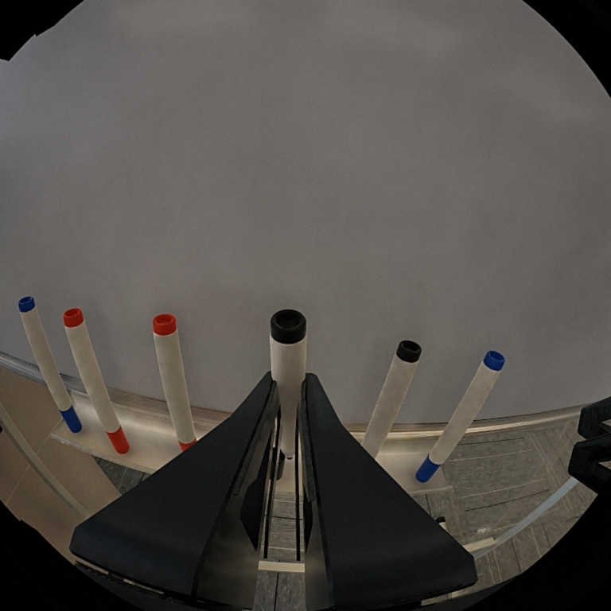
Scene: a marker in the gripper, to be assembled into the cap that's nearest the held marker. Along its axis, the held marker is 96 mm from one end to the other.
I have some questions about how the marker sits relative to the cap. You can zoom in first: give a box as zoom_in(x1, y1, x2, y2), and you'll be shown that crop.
zoom_in(250, 400, 350, 500)
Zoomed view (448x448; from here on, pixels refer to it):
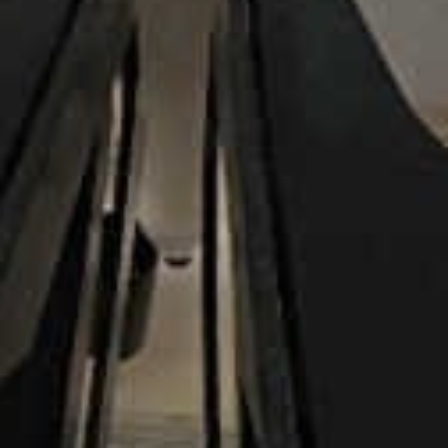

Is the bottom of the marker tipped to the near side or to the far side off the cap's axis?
Far side

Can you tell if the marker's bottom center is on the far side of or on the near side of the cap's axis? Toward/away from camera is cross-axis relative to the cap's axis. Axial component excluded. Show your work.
Bottom at (177, 262), cap at (116, 244)
Gap along the axis ≈ 2.6 mm
Pushed straight in, it lands at (176, 273)
Its miss has a component of 21.3 px to the near side
Scale that way ≈ 6.81 px/mm
Offset = 21.3 / 6.81 = 3.1 mm
So: Near side

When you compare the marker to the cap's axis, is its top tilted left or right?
Left

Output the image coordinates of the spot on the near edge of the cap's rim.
(112, 275)

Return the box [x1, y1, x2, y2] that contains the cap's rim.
[79, 215, 152, 275]

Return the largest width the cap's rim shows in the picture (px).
74 px

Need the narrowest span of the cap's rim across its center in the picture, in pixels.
60 px

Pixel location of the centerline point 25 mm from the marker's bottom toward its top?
(176, 171)

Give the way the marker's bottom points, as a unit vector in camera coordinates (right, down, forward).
[-0.04, 0.80, 0.61]

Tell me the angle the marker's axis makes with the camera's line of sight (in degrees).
22°

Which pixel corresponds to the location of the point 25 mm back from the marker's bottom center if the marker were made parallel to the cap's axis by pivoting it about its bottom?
(196, 137)

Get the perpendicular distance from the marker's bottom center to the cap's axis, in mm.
8.1 mm
